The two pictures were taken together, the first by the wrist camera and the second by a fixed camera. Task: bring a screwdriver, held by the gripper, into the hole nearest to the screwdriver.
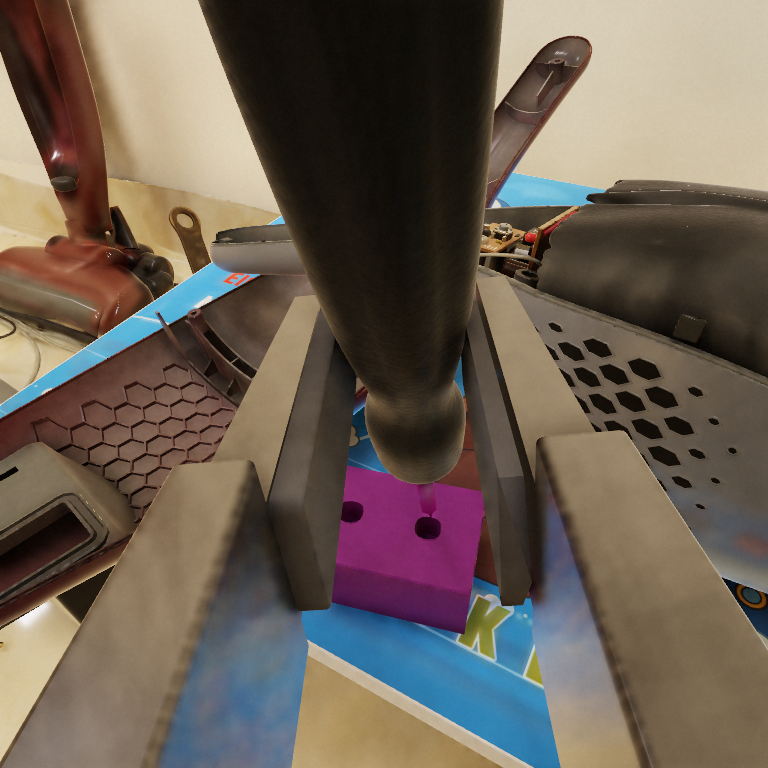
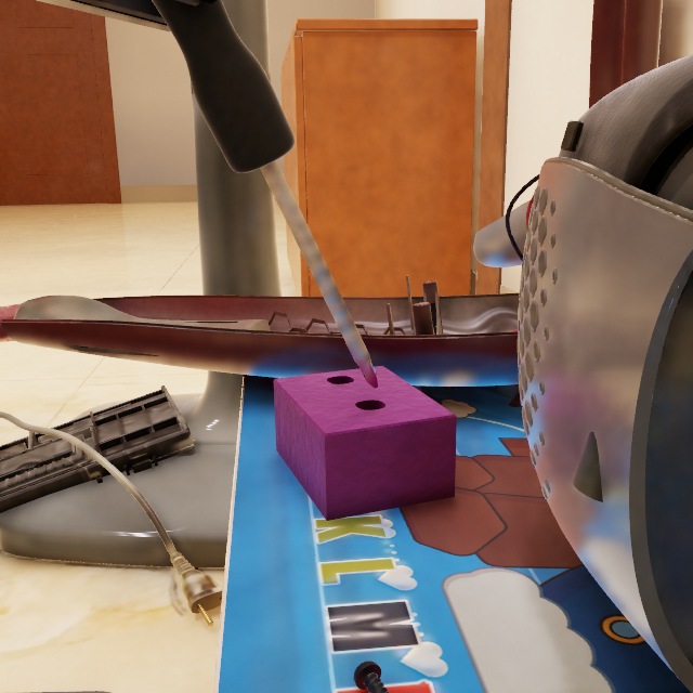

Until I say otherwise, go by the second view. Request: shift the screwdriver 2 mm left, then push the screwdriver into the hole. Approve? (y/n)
No. Swing the screwdriver's rear end 23° right and 11° to the far side, pivoting on its lower end. Then make that move, and push it straight in.
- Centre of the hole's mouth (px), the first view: (427, 527)
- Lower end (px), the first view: (429, 513)
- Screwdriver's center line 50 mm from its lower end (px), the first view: (424, 473)
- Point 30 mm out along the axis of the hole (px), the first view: (431, 468)
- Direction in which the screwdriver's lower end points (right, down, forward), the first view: [0.10, 0.40, 0.91]
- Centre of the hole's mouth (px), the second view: (370, 404)
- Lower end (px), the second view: (376, 387)
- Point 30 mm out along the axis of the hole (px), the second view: (369, 306)
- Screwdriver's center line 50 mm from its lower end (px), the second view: (304, 239)
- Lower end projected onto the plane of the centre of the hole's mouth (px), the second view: (376, 404)
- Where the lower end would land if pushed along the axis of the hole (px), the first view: (429, 523)
